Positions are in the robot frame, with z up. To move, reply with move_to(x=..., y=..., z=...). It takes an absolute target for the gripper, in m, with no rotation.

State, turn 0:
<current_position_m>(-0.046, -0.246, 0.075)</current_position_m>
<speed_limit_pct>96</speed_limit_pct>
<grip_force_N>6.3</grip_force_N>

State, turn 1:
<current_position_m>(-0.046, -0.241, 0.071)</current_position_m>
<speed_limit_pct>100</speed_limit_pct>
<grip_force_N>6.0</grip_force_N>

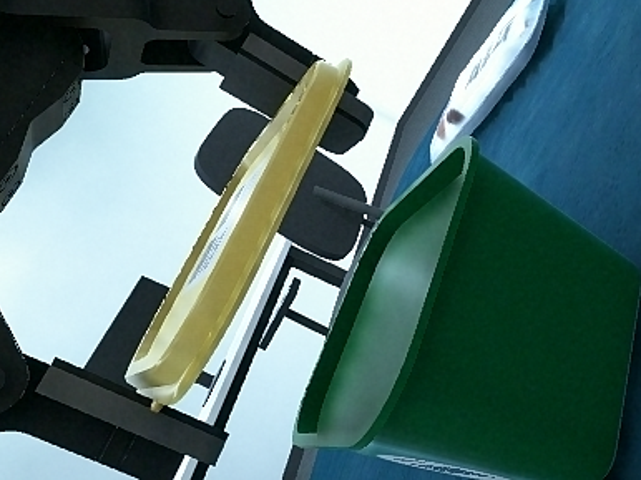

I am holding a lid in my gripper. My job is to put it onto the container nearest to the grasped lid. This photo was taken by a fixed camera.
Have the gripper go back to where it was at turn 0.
move_to(x=-0.046, y=-0.246, z=0.075)
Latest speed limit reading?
100%
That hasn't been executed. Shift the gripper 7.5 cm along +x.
move_to(x=0.029, y=-0.241, z=0.071)
